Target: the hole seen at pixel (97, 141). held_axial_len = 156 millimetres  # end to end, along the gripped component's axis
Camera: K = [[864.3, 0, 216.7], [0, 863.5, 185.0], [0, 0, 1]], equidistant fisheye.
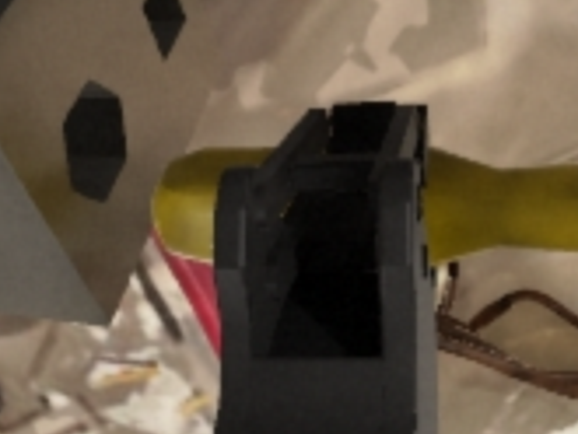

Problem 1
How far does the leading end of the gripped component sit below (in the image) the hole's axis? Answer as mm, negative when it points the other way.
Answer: 13.8

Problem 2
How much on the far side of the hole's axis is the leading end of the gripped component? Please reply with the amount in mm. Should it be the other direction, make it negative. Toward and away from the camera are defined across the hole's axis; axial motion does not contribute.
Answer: 12.4

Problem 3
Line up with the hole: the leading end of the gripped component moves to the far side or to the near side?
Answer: Near side
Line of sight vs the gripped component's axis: 66°
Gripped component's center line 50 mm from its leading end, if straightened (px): (381, 219)
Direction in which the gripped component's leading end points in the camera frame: [-0.94, 0.00, 0.35]

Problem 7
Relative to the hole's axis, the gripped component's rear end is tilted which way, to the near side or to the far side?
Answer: Far side

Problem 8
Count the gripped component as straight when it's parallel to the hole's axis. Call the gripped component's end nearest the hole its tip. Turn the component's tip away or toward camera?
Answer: away
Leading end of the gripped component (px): (162, 207)
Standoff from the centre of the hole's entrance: 10.3 mm
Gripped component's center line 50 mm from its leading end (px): (384, 209)
